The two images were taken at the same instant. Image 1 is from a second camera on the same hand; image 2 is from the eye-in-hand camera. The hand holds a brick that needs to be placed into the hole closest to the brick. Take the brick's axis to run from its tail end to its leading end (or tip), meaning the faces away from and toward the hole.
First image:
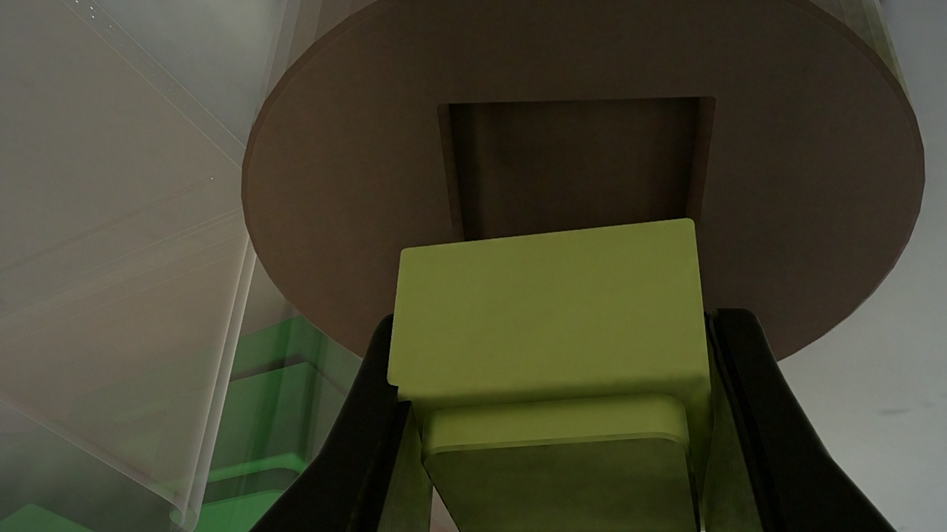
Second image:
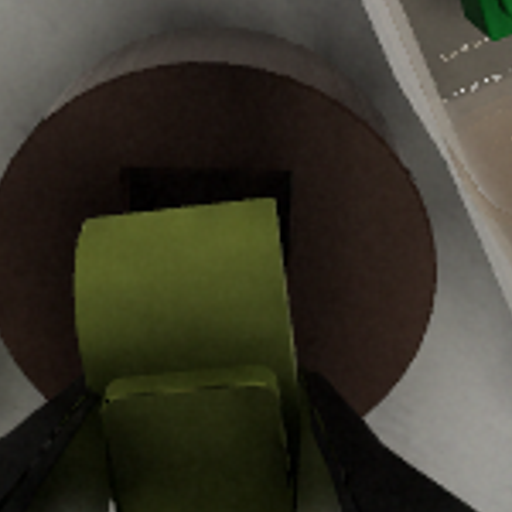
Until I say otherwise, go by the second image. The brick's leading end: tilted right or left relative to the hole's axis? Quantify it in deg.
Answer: Left, 1°
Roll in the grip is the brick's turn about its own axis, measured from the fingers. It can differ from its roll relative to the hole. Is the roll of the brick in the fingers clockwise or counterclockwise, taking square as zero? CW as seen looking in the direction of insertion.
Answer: Counterclockwise
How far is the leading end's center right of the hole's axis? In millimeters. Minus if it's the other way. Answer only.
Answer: 0
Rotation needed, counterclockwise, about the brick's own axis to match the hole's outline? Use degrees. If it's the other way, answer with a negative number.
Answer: -9
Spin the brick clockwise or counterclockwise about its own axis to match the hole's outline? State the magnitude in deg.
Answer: Clockwise, 9°
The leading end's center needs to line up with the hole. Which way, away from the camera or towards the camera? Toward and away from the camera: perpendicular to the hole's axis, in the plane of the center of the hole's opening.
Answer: Away
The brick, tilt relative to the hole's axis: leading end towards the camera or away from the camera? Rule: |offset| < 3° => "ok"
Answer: ok
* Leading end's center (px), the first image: (576,353)
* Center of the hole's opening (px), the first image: (574,235)
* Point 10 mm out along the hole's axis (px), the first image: (576,294)
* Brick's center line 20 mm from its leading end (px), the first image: (577,501)
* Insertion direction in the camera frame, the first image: [0.04, -0.78, 0.63]
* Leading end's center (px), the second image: (200,333)
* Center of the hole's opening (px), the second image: (205,283)
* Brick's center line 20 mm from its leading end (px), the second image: (192,403)
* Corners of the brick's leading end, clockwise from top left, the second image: (85,218), (274,196), (306,439), (134,454)
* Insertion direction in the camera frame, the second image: [0.07, -0.33, 0.94]
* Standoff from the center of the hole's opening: 19 mm
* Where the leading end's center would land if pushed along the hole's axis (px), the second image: (207,280)
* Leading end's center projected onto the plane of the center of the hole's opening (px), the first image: (572,239)
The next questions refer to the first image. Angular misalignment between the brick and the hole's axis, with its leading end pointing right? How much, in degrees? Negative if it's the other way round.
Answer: +1
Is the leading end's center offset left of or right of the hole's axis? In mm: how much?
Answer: 0 mm
